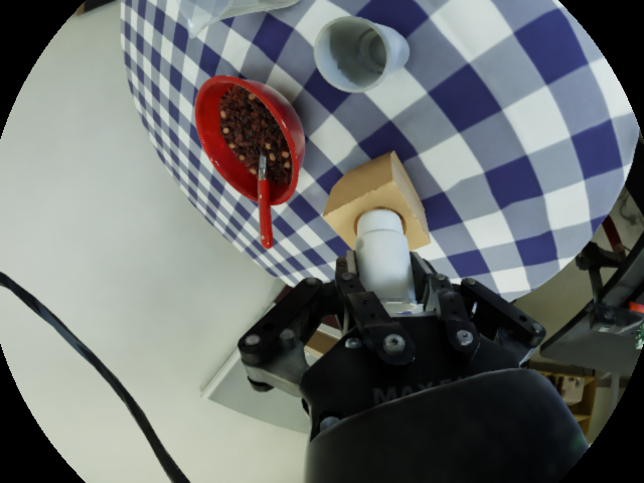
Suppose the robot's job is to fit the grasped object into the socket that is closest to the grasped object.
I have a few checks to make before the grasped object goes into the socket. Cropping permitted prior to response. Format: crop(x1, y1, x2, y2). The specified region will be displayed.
crop(240, 120, 470, 350)
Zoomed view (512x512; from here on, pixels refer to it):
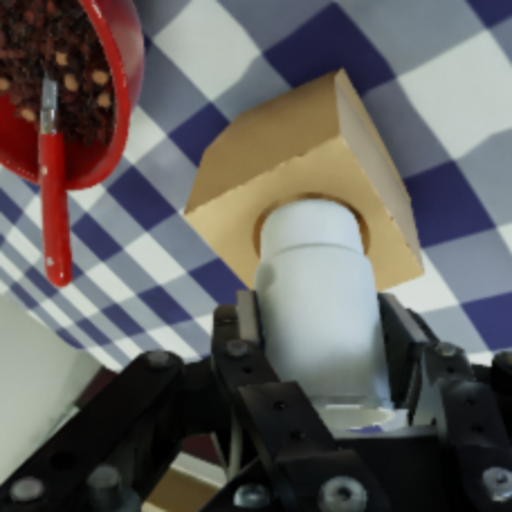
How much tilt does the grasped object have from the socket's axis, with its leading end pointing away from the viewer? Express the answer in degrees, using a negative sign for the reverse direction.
-20
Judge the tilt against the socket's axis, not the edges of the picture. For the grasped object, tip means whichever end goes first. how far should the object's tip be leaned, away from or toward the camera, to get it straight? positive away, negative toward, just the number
+20°
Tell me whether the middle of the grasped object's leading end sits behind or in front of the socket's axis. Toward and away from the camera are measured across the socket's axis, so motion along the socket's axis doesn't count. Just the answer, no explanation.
in front
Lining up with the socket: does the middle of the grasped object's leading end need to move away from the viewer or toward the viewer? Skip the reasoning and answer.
away
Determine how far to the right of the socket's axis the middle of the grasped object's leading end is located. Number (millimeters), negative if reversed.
-1.1
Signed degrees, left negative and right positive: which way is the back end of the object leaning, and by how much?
+6°
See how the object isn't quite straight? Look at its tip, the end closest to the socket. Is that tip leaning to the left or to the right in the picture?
Left
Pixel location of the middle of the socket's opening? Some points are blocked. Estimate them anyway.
[311, 241]
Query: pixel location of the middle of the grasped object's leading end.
[308, 219]
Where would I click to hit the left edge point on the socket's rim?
[252, 239]
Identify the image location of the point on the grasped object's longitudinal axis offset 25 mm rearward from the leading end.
[314, 285]
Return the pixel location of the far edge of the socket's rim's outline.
[309, 283]
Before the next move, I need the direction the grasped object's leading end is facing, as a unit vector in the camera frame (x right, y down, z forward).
[0.05, -0.90, 0.44]
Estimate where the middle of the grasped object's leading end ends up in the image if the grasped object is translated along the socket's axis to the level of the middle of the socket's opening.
[309, 208]
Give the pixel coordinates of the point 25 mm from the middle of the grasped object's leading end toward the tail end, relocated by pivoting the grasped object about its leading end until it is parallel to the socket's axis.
[307, 269]
